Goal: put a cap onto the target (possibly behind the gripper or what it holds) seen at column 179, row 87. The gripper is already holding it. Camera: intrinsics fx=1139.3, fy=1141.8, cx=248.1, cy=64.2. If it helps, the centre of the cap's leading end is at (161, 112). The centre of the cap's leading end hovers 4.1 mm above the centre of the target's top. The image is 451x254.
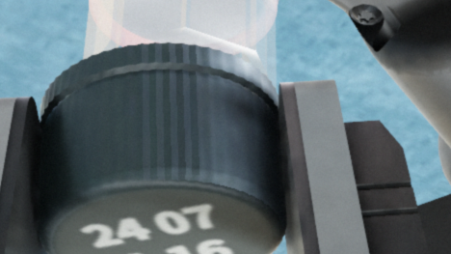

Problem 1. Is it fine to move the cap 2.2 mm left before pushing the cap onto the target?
Not yet. That move goes the wrong way. Tilt the cap's rear end 4° left, pivoting on its leading end. Shift the cap 2.2 mm right. Then guide it straight on.
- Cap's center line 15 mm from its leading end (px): (163, 215)
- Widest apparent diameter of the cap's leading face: 240 px
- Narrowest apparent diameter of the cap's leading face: 130 px
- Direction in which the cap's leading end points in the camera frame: [-0.06, -0.82, 0.57]
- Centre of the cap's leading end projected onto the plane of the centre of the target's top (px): (162, 86)
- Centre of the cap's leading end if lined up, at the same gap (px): (178, 113)
